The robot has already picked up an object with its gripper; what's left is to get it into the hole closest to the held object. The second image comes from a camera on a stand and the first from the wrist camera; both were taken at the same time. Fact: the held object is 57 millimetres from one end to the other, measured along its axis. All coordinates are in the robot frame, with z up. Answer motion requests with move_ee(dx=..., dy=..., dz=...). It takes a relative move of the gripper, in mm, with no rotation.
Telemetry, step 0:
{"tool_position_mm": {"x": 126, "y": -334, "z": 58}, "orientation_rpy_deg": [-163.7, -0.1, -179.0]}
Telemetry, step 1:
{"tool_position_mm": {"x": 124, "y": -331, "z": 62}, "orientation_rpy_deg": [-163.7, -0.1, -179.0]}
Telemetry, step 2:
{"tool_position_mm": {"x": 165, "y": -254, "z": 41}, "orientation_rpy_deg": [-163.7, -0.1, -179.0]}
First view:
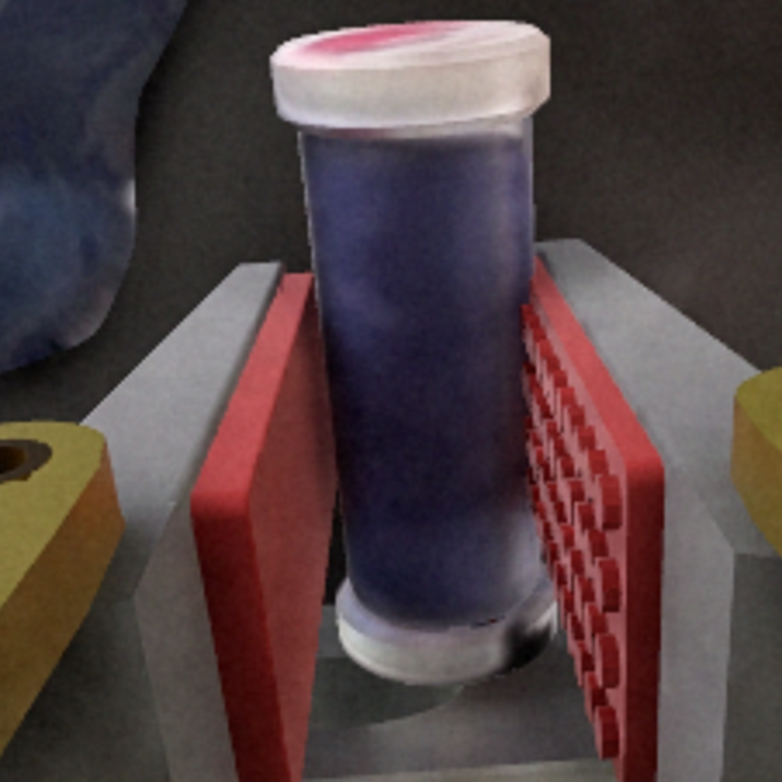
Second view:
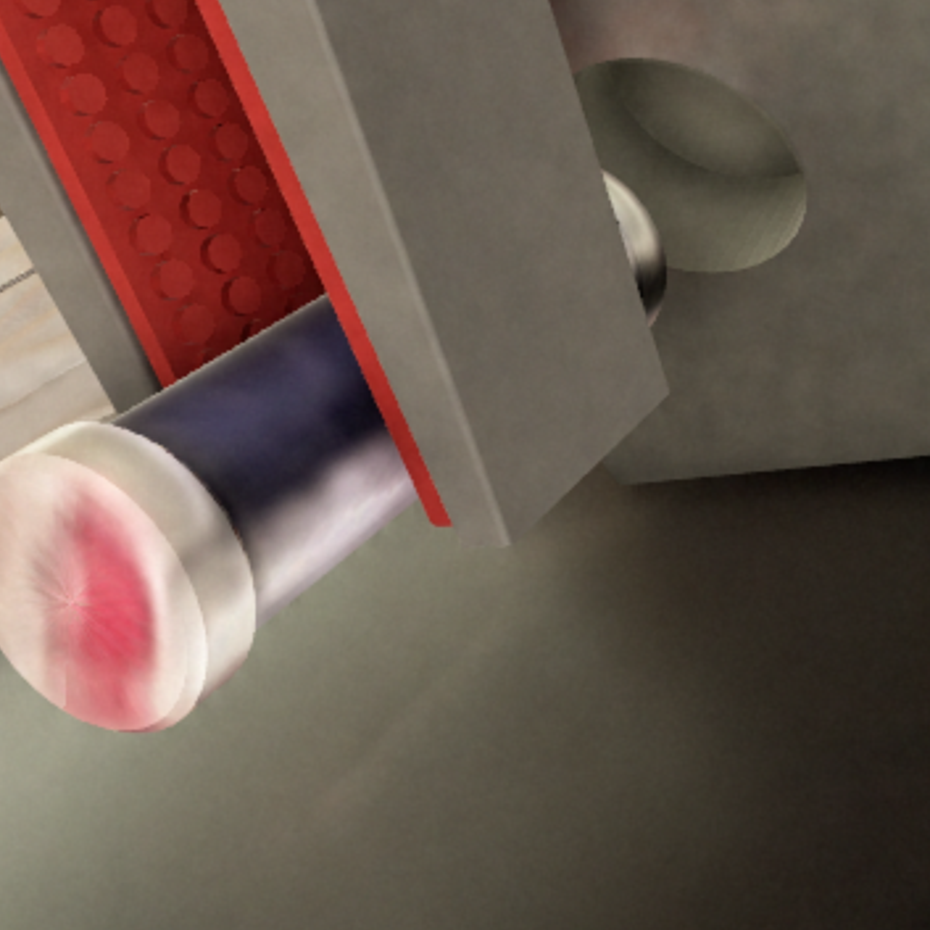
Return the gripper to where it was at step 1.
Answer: move_ee(dx=-41, dy=-77, dz=21)
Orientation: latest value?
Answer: [-163.7, -0.1, -179.0]
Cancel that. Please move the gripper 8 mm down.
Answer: move_ee(dx=0, dy=0, dz=-8)
